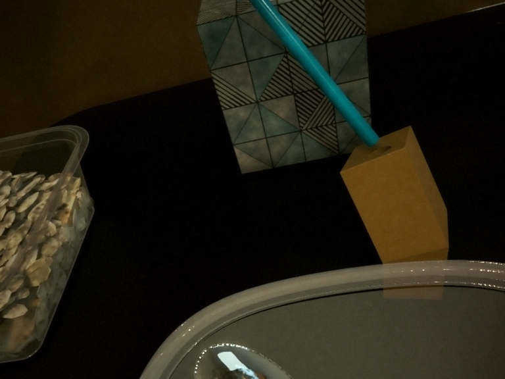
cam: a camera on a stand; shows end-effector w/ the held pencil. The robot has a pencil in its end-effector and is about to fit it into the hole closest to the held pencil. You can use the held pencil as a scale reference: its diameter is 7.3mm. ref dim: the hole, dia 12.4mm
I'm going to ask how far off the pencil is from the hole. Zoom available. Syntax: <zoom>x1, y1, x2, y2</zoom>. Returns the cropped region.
<zoom>320, 90, 420, 190</zoom>
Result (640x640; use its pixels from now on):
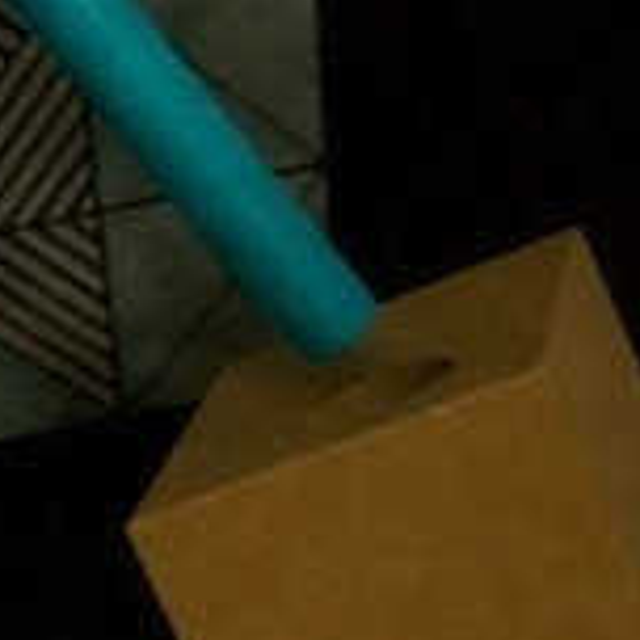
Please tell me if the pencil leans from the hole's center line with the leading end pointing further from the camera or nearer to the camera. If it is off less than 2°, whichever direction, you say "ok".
Further
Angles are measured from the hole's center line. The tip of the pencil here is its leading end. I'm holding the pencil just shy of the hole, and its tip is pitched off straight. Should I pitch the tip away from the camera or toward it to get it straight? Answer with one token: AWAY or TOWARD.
TOWARD
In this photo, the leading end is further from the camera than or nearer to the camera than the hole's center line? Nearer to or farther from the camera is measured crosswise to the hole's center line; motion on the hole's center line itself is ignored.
Further
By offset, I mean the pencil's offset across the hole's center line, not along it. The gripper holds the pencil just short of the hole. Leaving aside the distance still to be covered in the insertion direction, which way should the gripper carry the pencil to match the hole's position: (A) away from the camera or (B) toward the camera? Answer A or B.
B
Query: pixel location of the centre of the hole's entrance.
(378, 393)
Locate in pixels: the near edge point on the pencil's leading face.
(352, 352)
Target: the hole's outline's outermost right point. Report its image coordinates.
(455, 359)
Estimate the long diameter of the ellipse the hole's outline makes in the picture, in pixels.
165 px
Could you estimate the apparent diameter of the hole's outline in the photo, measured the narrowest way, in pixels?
34 px
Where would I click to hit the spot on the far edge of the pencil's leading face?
(339, 328)
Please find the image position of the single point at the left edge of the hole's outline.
(302, 426)
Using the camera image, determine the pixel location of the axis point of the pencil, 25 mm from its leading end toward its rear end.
(150, 99)
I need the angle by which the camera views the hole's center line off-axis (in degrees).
78°
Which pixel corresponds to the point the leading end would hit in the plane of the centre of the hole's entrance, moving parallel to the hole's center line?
(367, 388)
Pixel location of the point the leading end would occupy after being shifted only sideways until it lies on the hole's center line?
(356, 344)
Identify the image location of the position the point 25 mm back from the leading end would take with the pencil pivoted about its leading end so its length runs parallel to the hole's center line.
(215, 53)
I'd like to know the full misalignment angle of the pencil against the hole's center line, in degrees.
15°
